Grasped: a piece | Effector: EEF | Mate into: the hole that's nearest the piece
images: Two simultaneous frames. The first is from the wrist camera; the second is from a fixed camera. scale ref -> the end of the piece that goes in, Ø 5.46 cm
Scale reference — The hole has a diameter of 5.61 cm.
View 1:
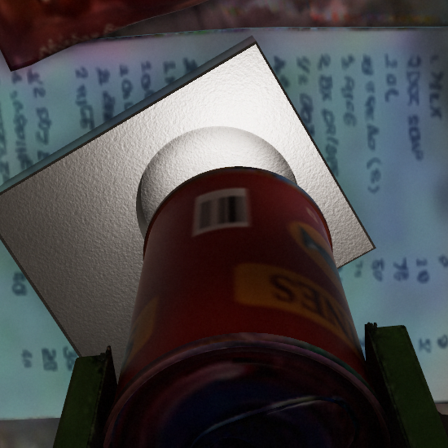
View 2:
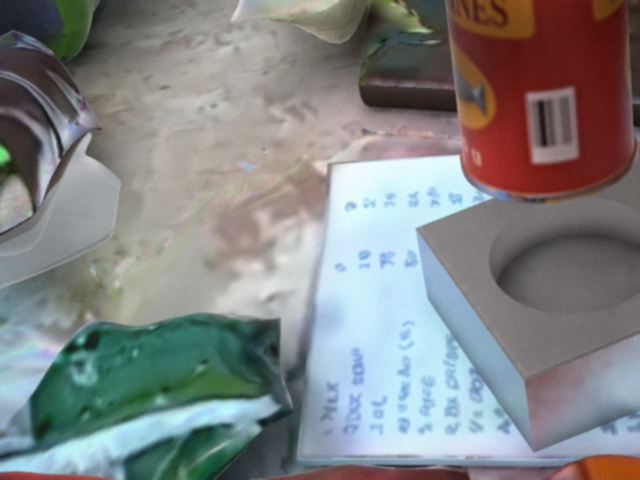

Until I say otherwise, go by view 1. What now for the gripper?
Swing the piece's rear end 7.8° toward the camera, pivoting on its leading end. Shift the piece 6 mm left and 3 mm toward the camera. Then slide it straight in.
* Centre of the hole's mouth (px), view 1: (218, 206)
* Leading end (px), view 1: (237, 252)
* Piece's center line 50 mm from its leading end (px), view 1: (242, 355)
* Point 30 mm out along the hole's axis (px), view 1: (217, 234)
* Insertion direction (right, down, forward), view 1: [0.02, -0.19, 0.98]
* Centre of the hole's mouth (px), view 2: (575, 253)
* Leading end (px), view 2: (548, 157)
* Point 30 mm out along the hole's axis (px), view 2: (568, 182)
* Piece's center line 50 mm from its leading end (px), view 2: (536, 12)
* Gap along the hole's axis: 38 mm
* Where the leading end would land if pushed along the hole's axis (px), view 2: (557, 247)
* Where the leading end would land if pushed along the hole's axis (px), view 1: (234, 214)
